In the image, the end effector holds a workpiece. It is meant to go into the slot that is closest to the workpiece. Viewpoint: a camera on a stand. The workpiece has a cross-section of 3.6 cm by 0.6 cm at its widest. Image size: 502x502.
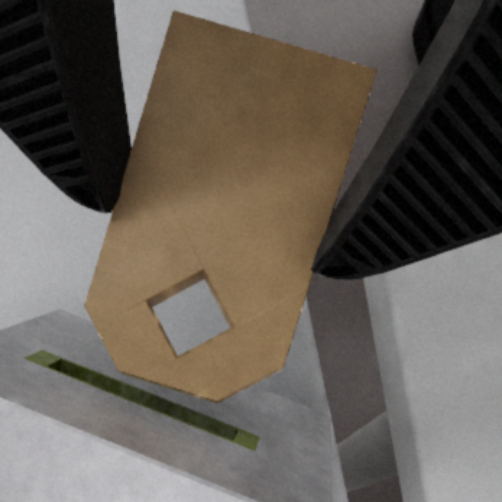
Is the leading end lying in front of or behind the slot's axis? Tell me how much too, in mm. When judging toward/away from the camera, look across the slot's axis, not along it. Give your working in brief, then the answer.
Leading end at (169, 388), slot at (144, 398)
Gap along the axis ≈ 5.2 mm
Pushed straight in, it lands at (160, 414)
Its miss has a component of 9.7 px toward the viewer
Scale that way ≈ 1.88 px/mm
Offset = 9.7 / 1.88 = 5.2 mm
Answer: In front, 5.2 mm
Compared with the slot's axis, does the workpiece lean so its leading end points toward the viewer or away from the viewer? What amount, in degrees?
Toward, 21°
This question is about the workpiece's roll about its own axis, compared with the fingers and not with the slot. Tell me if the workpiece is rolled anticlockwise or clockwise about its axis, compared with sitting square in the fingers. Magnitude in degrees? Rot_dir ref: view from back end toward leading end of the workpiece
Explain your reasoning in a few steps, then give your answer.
Across its leading end, its midline runs from (112, 370) to (226, 405)
Square in the fingers, that would run from (113, 370) to (226, 405)
So it's rolled about 1° anticlockwise
Answer: Anticlockwise, 1°
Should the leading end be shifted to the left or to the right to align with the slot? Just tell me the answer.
Left
